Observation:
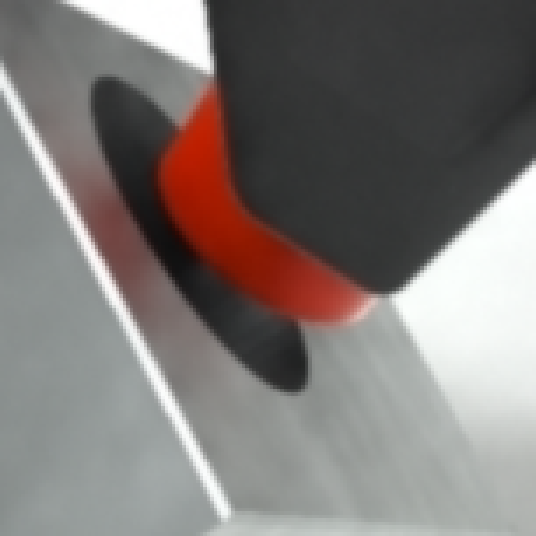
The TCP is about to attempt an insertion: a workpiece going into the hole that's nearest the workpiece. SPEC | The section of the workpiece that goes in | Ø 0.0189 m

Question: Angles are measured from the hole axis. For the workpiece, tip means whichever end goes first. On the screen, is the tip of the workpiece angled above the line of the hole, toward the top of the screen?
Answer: No
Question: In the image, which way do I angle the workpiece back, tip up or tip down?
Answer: Tip up
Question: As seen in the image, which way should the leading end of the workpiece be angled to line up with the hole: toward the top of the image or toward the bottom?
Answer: top
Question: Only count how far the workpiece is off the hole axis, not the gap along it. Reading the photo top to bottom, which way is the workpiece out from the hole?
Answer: Toward the bottom
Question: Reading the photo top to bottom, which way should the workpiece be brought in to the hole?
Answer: Toward the top
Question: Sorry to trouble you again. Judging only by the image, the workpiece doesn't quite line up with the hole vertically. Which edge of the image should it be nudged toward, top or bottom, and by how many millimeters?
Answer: Top, 2.3 mm
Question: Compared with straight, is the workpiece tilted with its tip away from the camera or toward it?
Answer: It's tilted with its tip away from the camera.
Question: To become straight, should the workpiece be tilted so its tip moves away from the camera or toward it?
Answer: It should be tilted so its tip moves toward the camera.
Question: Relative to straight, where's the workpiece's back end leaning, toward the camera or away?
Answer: It's leaning toward the camera.
